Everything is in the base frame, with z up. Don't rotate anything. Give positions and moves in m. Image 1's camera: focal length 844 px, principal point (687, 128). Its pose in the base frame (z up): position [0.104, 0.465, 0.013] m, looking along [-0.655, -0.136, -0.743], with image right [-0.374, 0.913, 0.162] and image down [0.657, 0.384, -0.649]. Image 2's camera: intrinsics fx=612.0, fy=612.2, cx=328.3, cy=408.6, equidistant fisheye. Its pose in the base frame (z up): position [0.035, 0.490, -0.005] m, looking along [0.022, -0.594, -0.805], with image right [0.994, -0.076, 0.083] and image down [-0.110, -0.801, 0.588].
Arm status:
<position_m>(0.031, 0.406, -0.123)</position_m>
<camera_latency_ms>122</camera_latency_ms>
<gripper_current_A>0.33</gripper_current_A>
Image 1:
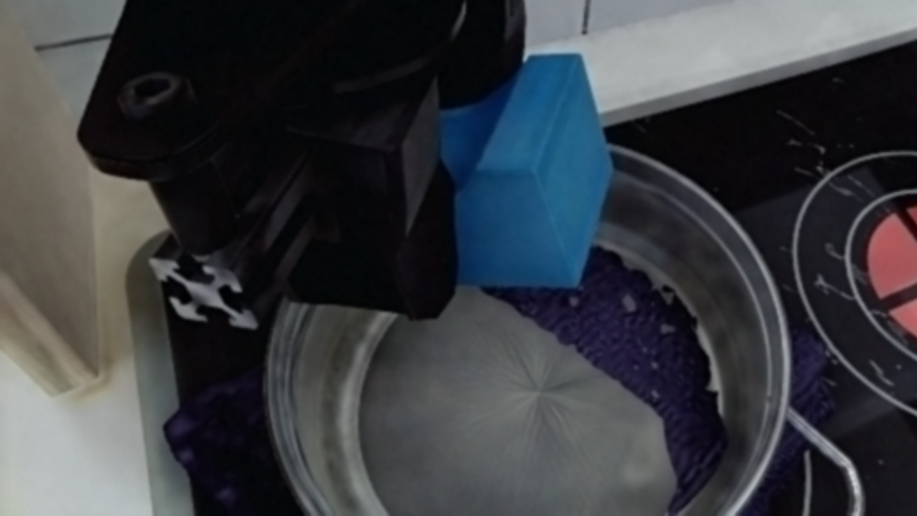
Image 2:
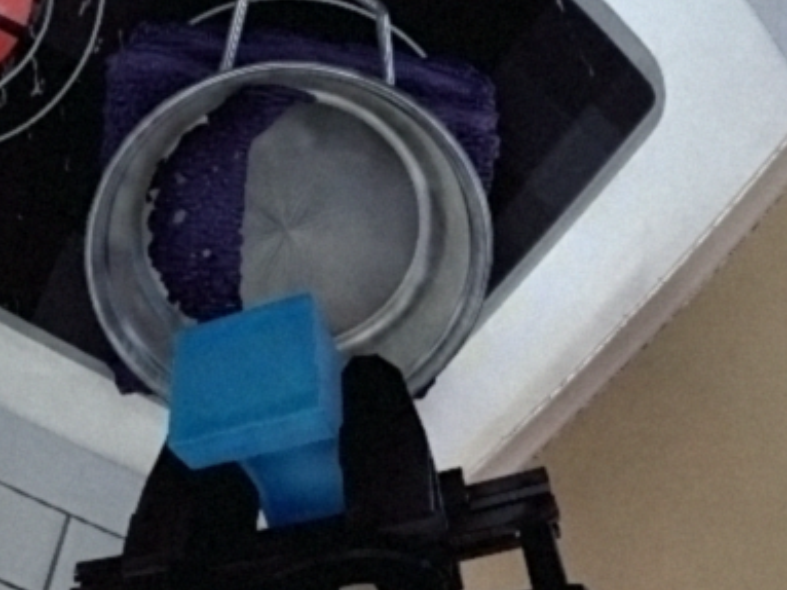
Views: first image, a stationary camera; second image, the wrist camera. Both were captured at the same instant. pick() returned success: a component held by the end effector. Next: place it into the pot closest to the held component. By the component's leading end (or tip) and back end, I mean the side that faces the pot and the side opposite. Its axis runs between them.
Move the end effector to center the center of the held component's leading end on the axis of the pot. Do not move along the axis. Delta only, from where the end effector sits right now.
(0.003, 0.024, 0.000)

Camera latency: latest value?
122 ms
